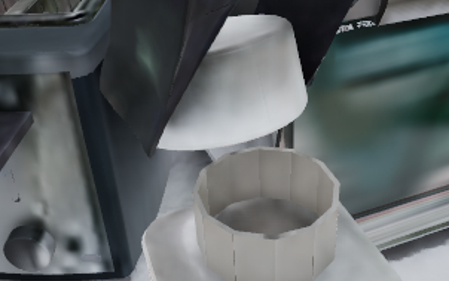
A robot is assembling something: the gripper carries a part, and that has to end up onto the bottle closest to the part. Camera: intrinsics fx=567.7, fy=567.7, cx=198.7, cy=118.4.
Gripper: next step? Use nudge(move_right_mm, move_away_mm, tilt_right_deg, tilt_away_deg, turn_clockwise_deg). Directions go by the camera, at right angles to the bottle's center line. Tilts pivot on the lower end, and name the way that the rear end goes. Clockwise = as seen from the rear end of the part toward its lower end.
nudge(10.2, -5.5, 8, -12, 0)
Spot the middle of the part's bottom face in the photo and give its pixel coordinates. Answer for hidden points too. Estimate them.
(221, 116)
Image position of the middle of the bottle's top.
(265, 187)
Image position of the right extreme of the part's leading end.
(308, 101)
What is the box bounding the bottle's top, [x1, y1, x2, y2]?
[193, 146, 340, 239]
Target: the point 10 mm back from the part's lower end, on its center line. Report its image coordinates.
(213, 77)
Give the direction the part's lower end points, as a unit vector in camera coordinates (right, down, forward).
[0.20, 0.92, 0.32]
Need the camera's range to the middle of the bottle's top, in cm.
14.5 cm
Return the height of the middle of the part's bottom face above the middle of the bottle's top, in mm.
18.2
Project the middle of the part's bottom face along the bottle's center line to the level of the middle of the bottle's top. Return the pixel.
(225, 175)
